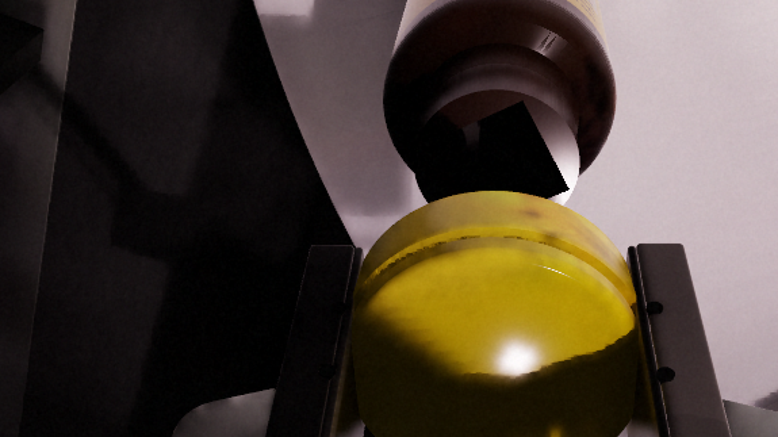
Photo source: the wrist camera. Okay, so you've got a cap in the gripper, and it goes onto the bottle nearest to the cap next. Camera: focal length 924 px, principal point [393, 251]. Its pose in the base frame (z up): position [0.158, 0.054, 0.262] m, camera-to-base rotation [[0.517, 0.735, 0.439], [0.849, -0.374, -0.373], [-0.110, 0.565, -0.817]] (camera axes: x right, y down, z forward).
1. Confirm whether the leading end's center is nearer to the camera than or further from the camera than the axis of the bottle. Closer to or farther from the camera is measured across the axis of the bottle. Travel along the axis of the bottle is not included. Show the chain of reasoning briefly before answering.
Leading end at [492, 315], bottle at [495, 165]
Gap along the axis ≈ 52.4 mm
Pushed straight on, it lands at [498, 141]
Its miss has a component of 24.2 px nearer to the camera
Scale that way ≈ 4.68 px/mm
Offset = 24.2 / 4.68 = 5.2 mm
Final answer: Nearer

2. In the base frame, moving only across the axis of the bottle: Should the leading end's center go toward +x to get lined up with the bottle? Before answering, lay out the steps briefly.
Move to the right ≈ -0.4 mm, along [0.49, 0.87, 0.00]
Move further from the camera ≈ 5.2 mm, along [0.87, -0.49, 0.00]
x: -0.4 × 0.49 + 5.2 × 0.87 = 4.3 mm
Final answer: Yes

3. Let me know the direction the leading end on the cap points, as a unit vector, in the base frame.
[0.03, -0.04, -1.00]

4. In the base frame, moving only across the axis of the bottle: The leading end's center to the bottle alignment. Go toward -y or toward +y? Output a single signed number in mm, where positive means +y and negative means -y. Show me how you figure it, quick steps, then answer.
Move to the right ≈ -0.4 mm, along [0.49, 0.87, 0.00]
Move further from the camera ≈ 5.2 mm, along [0.87, -0.49, 0.00]
y: -0.4 × 0.87 + 5.2 × -0.49 = -2.9 mm
Final answer: -2.9

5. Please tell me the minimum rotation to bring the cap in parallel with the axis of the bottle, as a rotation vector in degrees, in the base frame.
[2, 2, 0]

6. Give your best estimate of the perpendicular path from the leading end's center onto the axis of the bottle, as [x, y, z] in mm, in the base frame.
[4.3, -2.9, 0.0]

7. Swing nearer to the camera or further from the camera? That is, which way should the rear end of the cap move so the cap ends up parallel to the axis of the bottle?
Further

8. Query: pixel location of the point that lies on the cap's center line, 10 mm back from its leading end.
[492, 360]

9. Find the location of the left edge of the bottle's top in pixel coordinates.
[412, 163]

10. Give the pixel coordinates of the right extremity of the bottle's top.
[580, 167]

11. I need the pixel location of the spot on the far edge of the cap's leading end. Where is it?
[488, 421]

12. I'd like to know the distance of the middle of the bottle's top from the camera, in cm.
17.8 cm

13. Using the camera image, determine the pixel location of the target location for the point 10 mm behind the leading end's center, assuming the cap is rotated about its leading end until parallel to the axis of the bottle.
[490, 362]

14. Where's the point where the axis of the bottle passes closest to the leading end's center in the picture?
[488, 343]
